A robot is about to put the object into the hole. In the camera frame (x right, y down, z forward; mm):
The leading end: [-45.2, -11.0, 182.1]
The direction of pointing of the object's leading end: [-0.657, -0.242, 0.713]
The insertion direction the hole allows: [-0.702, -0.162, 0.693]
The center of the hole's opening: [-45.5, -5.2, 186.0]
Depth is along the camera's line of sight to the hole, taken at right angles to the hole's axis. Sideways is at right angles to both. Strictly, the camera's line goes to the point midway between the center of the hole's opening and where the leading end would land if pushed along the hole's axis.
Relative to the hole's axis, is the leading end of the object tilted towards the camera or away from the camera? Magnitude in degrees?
away, 2 deg
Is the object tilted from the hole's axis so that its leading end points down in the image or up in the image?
up
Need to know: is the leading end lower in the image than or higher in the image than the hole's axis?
higher
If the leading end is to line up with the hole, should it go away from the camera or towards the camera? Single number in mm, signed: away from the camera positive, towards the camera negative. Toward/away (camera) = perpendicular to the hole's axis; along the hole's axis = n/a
3.7
